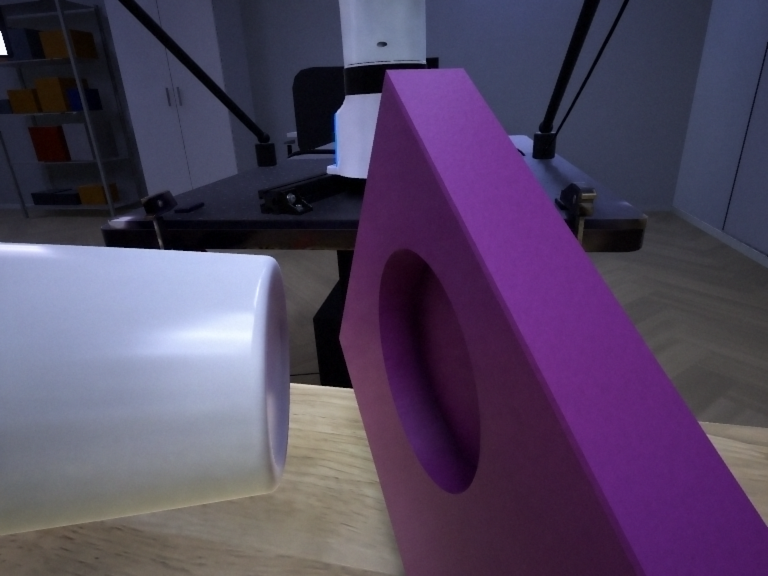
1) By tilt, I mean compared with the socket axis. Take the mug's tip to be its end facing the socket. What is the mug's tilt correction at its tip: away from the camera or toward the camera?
The tip needs 10° away from the camera.
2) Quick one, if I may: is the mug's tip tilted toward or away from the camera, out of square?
Toward
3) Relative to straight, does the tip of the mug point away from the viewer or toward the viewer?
toward
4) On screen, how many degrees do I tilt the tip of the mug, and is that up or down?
10°, up
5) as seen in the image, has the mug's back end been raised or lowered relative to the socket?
it's been raised.
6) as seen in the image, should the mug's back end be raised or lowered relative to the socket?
it should be lowered.
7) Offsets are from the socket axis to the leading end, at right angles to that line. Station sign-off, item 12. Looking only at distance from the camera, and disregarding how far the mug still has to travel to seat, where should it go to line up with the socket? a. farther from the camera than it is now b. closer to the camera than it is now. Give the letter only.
b
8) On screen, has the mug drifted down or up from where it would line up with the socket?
Up
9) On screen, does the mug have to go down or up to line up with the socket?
Down
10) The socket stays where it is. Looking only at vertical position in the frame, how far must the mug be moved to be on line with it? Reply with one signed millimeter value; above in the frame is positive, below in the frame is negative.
-8 mm
